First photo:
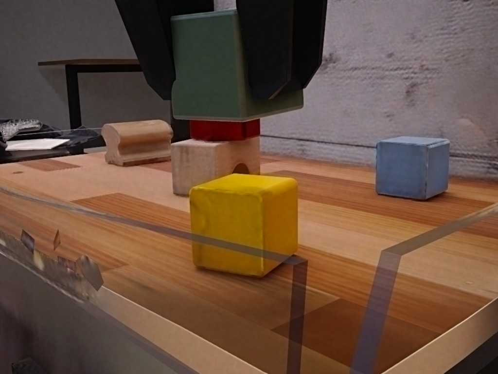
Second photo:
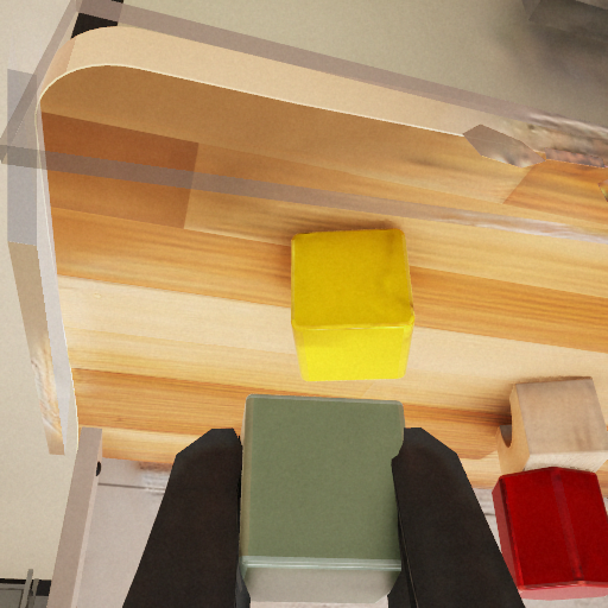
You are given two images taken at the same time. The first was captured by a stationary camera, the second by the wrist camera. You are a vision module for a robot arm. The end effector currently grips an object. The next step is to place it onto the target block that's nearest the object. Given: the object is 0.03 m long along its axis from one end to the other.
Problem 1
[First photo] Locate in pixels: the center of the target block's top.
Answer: [244, 182]
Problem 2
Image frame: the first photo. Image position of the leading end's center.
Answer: [239, 114]
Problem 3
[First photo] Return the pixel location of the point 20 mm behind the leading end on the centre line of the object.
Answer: [234, 48]
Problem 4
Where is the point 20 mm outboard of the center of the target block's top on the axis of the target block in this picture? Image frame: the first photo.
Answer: [243, 125]
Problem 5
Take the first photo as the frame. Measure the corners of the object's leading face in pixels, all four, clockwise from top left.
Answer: [171, 119], [235, 107], [305, 110], [244, 124]
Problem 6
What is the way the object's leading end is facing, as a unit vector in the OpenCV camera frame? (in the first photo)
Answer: [0.06, 0.96, 0.26]
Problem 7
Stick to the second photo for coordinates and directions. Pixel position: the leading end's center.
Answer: [314, 427]
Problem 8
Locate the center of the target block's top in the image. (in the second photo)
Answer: [353, 356]
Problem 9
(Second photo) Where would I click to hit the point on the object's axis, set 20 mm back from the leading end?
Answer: [316, 527]
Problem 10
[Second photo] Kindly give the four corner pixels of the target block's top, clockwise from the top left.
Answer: [292, 330], [414, 325], [405, 380], [301, 383]
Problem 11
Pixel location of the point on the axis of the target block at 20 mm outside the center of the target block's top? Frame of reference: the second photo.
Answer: [357, 433]
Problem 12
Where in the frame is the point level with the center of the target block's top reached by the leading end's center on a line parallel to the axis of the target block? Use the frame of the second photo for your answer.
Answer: [312, 319]
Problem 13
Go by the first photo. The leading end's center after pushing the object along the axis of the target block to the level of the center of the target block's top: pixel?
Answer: [241, 195]
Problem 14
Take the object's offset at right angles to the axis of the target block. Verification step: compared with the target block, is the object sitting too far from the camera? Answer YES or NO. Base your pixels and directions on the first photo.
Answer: NO
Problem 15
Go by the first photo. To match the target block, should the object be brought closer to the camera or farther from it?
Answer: Farther
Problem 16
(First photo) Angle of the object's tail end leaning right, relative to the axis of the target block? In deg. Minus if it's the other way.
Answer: -2
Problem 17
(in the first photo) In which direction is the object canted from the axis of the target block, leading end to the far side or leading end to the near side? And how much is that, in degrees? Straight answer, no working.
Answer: 3 degrees to the far side
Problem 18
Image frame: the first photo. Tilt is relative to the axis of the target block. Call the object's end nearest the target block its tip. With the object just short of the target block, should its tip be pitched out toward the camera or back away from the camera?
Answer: Out toward the camera
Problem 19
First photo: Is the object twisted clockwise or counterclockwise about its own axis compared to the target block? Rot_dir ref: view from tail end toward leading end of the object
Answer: clockwise
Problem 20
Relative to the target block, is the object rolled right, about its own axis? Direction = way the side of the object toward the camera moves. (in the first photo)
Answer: no
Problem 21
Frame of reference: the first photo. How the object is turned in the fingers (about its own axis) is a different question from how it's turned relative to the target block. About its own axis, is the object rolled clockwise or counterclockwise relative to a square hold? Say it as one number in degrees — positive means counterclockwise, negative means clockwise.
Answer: -9
